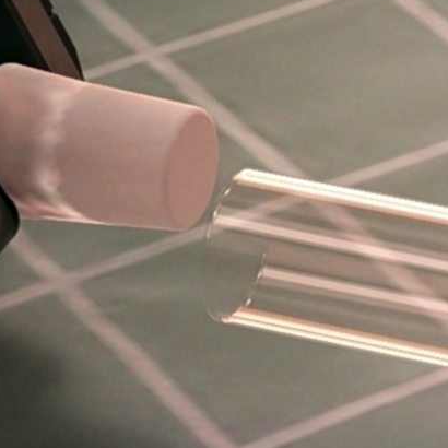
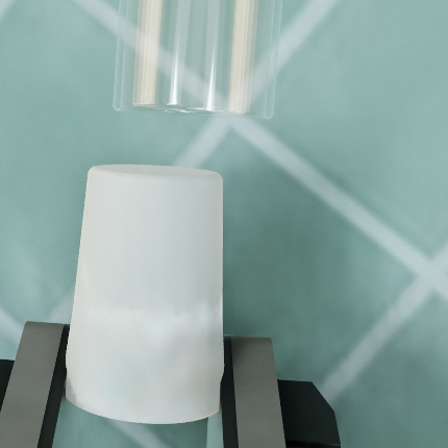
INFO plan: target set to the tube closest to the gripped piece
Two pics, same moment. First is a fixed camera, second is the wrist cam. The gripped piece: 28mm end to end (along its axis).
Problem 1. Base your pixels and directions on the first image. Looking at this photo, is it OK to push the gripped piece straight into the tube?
Not yet. Swing the gripped piece's back end 2° up in the image, pivoting on its leading end. Shift the gripped piece 8 mm down in the image and 1 mm away from the camera. Then slide it straight in.
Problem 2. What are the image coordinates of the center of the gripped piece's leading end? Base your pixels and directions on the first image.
(193, 169)
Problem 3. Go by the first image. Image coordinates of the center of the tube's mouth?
(233, 244)
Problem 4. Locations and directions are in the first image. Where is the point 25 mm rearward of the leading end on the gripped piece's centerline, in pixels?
(17, 142)
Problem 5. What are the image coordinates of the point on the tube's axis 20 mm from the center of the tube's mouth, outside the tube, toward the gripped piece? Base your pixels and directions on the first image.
(91, 215)
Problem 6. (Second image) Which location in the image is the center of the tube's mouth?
(191, 113)
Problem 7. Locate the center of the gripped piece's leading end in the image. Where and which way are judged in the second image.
(155, 169)
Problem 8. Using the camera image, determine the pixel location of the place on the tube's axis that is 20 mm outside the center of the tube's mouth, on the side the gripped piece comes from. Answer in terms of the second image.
(180, 271)
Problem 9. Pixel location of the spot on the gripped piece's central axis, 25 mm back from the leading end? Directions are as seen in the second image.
(143, 373)
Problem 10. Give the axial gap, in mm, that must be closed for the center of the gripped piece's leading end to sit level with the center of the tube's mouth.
7 mm
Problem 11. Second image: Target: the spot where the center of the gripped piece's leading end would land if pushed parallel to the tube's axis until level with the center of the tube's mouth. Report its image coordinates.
(159, 110)
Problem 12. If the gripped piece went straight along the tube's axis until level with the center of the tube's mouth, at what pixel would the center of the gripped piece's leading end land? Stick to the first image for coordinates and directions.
(243, 179)
